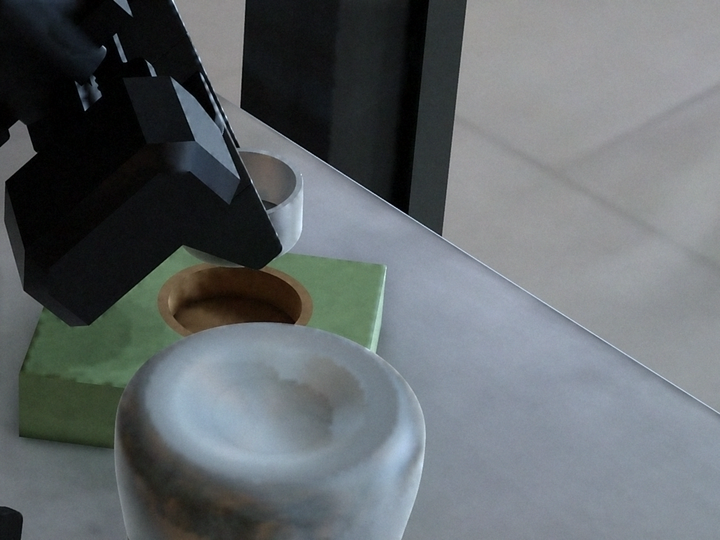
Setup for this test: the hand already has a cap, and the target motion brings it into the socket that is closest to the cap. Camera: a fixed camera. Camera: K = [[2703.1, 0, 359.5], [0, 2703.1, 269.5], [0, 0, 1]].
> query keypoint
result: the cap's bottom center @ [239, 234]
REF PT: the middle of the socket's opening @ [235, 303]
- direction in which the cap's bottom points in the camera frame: [0.02, 0.80, 0.60]
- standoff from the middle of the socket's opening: 26.6 mm
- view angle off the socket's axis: 53.9 deg
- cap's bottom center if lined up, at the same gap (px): [239, 233]
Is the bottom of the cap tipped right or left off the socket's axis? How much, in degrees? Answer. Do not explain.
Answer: right, 4.9 deg
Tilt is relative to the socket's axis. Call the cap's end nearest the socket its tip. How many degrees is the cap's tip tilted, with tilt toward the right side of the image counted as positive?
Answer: 4.9°
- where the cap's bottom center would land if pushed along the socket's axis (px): [235, 303]
